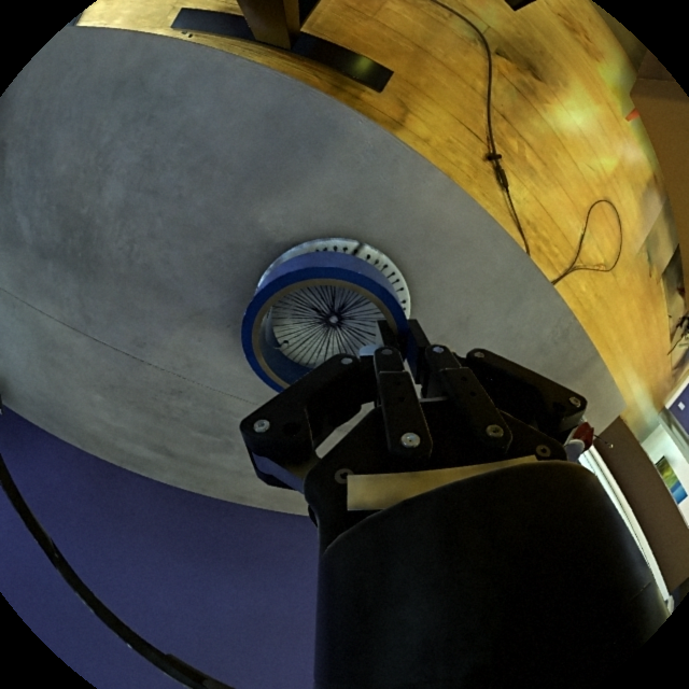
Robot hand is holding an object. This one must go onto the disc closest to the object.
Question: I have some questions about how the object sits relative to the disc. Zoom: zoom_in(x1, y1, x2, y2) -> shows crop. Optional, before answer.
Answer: zoom_in(150, 130, 490, 470)
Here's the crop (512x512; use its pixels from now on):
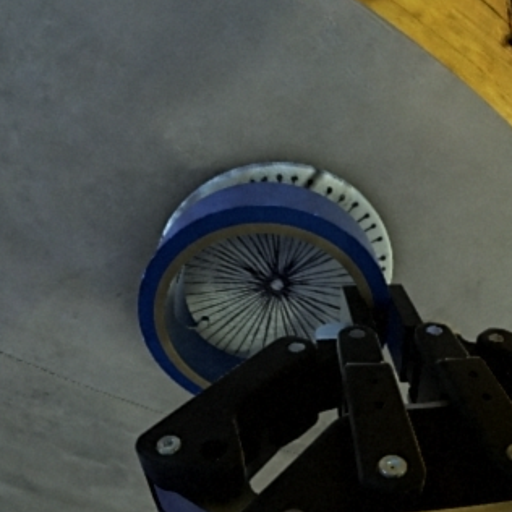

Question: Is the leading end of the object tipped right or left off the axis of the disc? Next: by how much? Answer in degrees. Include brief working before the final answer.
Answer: Leading end at [265, 292]
20 mm back along its center line: [263, 320]
If it were straight, that would be at [269, 320]
The difference has a component of 5.5 px left
At about 2.66 px/mm, that's 5.5 / 2.66 = 2.1 mm
Its rear end leans asin(2.1 / 20) = 6° that way, so its leading end points right
Answer: Right, 6°
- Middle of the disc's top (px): [275, 284]
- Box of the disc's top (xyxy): [154, 166, 393, 373]
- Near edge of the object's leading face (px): [249, 182]
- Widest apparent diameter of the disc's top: 239 px
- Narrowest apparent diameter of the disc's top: 206 px
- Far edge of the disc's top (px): [288, 372]
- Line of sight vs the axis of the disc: 32°
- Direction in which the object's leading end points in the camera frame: [-0.02, -0.58, 0.81]
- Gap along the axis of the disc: 6.6 mm
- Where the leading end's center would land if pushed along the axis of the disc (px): [264, 284]
